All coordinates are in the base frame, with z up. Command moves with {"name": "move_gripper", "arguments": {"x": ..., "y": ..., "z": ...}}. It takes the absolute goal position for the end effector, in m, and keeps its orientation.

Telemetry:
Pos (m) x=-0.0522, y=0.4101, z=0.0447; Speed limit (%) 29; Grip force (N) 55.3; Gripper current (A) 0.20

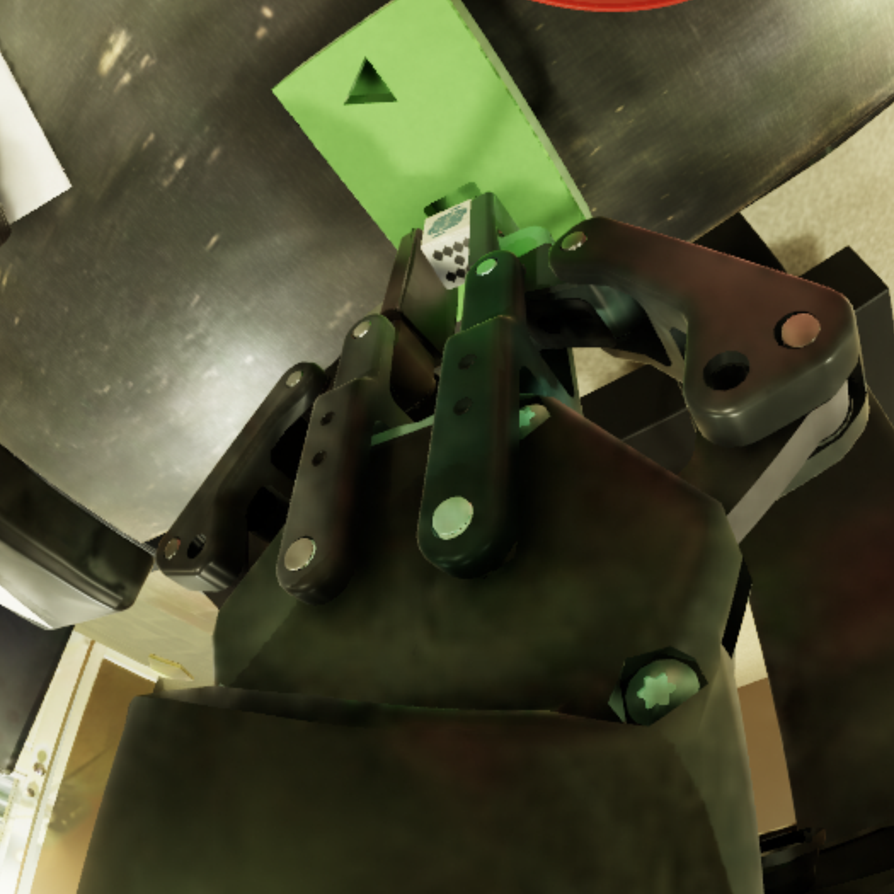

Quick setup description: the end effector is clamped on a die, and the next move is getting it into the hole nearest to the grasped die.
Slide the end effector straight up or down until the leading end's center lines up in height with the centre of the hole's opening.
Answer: {"name": "move_gripper", "arguments": {"x": -0.0522, "y": 0.4101, "z": 0.0332}}
